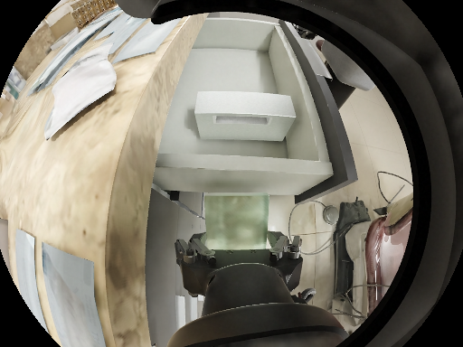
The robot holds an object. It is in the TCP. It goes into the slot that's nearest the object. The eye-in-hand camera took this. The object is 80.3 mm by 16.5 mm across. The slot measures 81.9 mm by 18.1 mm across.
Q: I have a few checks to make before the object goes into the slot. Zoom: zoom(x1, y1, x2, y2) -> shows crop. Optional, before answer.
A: zoom(90, 70, 320, 300)
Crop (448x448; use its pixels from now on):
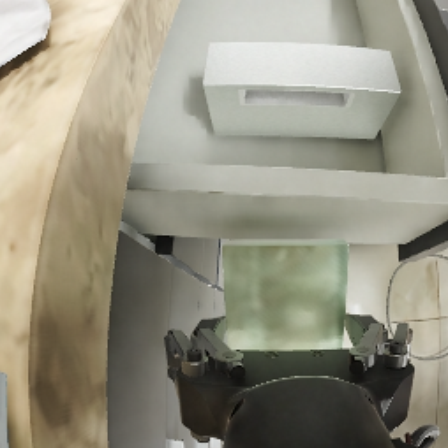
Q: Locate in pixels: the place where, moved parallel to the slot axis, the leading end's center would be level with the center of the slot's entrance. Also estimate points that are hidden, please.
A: (282, 98)
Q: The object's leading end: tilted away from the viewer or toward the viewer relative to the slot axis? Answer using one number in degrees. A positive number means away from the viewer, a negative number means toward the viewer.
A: -25.7
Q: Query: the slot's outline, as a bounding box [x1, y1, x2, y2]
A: [243, 90, 350, 106]
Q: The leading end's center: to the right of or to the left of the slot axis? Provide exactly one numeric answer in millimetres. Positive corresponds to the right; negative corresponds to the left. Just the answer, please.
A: -11.0
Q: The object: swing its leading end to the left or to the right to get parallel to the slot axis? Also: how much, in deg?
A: left, 1.5 deg
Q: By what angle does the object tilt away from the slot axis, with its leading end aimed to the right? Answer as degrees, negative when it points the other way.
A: 1.5
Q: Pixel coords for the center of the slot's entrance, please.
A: (296, 98)
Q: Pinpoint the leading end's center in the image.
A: (285, 242)
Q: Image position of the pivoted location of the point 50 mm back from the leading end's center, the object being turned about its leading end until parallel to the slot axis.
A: (286, 320)
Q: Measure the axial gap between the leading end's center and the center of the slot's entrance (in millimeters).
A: 114.0 mm
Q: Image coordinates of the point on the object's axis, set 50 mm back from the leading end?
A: (285, 312)
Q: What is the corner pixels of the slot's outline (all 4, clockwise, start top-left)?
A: (243, 90), (350, 93), (345, 106), (244, 104)
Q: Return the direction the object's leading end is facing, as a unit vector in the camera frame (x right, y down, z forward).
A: [-0.01, -0.99, -0.11]
